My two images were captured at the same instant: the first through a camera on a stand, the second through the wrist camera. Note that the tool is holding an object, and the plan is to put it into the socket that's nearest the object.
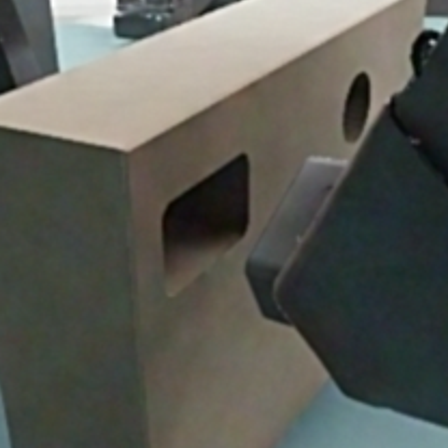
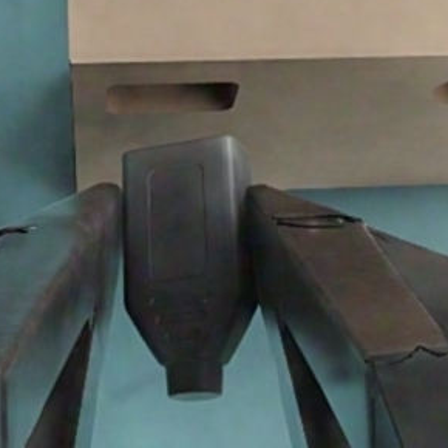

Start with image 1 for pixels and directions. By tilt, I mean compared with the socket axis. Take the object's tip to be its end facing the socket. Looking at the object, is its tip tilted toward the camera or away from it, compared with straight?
away

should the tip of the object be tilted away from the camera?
no

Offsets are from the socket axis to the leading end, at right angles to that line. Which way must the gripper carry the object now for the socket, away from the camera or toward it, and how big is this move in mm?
Toward the camera, 1.7 mm.

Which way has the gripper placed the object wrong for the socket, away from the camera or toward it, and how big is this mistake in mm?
Away from the camera, 1.7 mm.

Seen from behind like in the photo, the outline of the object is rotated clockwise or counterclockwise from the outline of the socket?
counterclockwise
